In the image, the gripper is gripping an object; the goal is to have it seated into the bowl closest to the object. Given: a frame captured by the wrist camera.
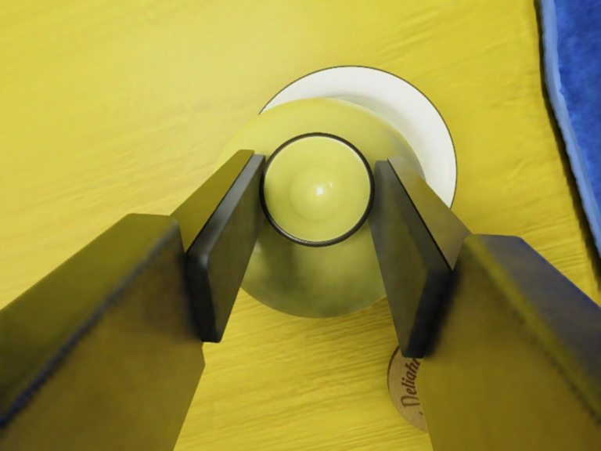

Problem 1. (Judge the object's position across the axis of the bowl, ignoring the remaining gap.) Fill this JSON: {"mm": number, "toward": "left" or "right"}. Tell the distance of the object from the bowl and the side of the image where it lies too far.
{"mm": 12.5, "toward": "left"}
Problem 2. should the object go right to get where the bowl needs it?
yes
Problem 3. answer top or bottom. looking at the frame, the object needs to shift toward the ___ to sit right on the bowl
top
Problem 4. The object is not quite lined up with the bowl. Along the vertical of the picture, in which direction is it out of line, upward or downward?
Downward
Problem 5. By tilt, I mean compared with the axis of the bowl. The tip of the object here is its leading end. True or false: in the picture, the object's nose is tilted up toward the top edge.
False
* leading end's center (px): [316, 205]
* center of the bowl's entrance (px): [346, 184]
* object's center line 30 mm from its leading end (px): [316, 190]
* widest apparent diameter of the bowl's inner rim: 211 px
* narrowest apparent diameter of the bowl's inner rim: 203 px
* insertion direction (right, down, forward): [0.05, -0.22, 0.97]
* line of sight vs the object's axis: 8 degrees
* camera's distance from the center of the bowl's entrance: 13.3 cm
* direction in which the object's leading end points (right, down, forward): [0.05, 0.07, 1.00]
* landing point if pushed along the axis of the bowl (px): [316, 196]
